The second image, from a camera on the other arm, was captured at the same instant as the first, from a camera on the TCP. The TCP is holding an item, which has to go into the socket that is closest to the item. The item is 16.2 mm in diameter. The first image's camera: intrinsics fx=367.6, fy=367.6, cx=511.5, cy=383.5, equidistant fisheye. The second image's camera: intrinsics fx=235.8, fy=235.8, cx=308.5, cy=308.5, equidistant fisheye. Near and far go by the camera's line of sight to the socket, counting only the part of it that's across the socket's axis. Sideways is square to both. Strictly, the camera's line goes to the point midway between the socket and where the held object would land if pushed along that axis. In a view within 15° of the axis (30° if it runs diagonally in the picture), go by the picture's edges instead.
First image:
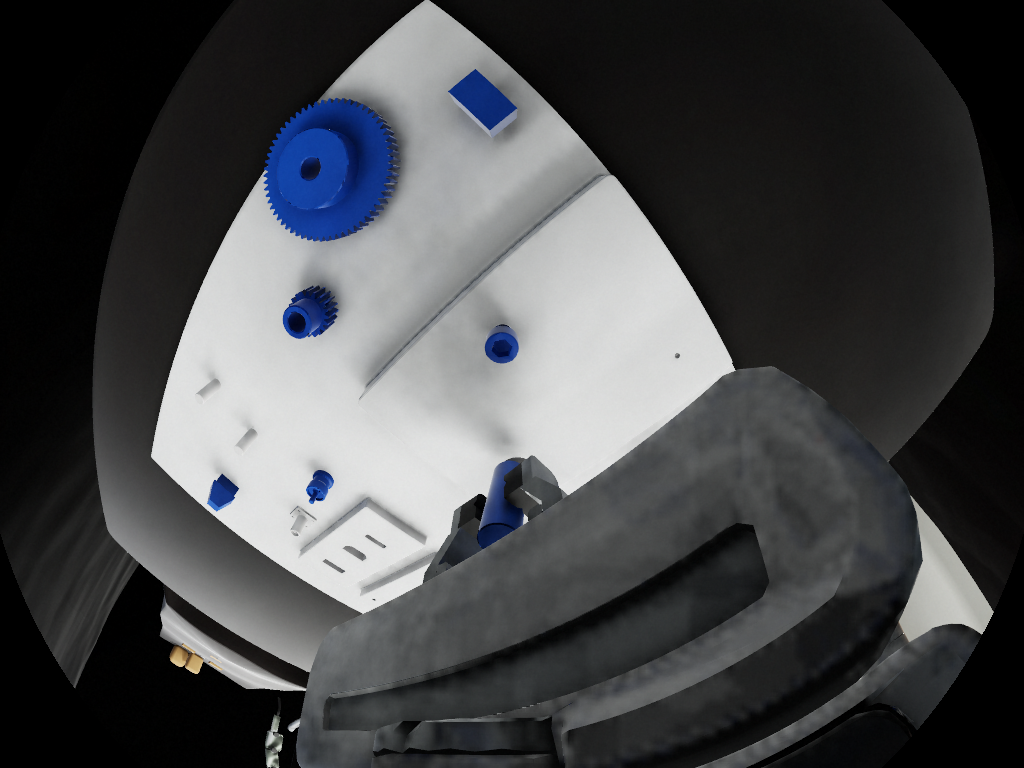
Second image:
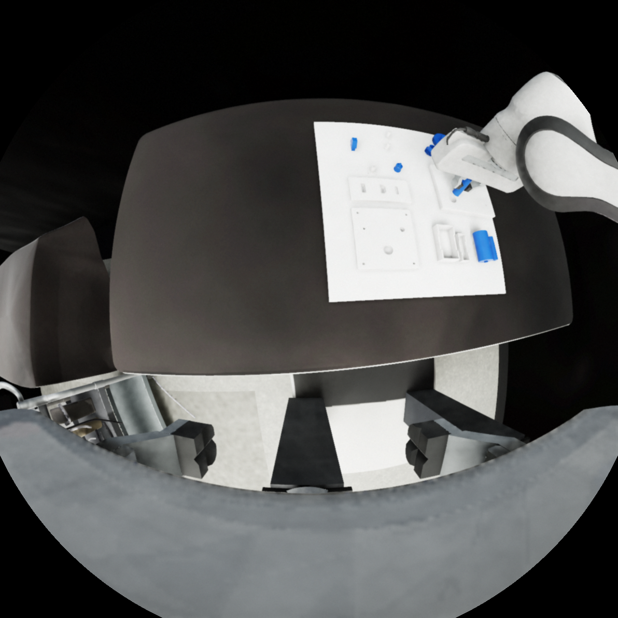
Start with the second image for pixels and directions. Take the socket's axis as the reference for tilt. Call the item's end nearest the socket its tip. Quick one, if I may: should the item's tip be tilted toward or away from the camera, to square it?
Away
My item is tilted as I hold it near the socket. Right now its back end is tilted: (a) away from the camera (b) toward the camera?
a
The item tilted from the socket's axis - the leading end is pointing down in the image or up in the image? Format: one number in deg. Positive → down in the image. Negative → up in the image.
7
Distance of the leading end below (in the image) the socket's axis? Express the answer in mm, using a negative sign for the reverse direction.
-5
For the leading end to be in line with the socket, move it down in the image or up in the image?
down
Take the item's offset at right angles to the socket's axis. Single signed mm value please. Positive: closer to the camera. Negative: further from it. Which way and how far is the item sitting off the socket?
-6
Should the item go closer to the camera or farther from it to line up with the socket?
Closer
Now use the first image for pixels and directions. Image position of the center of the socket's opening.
(517, 470)
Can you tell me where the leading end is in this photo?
(510, 475)
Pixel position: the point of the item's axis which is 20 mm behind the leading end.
(506, 497)
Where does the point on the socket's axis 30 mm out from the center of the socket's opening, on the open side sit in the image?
(517, 513)
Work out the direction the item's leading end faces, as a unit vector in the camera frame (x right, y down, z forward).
[0.08, -0.27, 0.96]
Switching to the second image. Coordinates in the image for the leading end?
(455, 193)
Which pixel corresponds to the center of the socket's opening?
(453, 198)
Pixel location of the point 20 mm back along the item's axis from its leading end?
(460, 187)
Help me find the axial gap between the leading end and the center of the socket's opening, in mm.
11
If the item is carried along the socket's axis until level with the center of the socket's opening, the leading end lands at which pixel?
(452, 195)
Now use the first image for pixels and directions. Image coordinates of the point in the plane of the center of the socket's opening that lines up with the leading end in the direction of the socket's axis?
(510, 460)
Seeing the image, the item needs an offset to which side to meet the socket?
The right
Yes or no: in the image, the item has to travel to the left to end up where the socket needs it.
No
